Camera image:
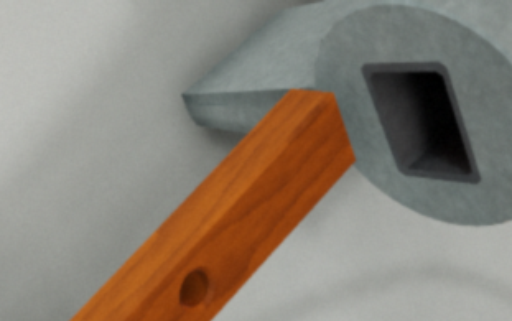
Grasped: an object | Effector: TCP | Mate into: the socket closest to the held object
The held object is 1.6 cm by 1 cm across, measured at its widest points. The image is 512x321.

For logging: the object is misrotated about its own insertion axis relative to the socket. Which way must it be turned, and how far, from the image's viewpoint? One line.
counterclockwise 7 degrees
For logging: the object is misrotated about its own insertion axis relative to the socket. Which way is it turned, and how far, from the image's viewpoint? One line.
clockwise 7 degrees
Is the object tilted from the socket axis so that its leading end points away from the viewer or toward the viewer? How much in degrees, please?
1° away
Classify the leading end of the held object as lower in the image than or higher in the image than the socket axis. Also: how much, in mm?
11.7 mm higher
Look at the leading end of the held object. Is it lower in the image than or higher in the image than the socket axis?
higher
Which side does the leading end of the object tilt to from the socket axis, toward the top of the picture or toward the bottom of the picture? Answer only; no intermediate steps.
up
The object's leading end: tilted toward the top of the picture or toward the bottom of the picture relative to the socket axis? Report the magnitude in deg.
4° up
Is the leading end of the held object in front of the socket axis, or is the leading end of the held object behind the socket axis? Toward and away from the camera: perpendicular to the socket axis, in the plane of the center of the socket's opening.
behind
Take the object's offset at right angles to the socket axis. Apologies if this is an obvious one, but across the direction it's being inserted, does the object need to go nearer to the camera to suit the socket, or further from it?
nearer
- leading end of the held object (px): (325, 123)
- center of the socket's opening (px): (420, 123)
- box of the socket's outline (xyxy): [367, 71, 473, 176]
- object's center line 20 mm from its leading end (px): (257, 196)
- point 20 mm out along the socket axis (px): (345, 195)
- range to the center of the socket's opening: 15.5 cm
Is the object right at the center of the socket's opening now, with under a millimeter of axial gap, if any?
no
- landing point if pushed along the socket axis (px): (355, 95)
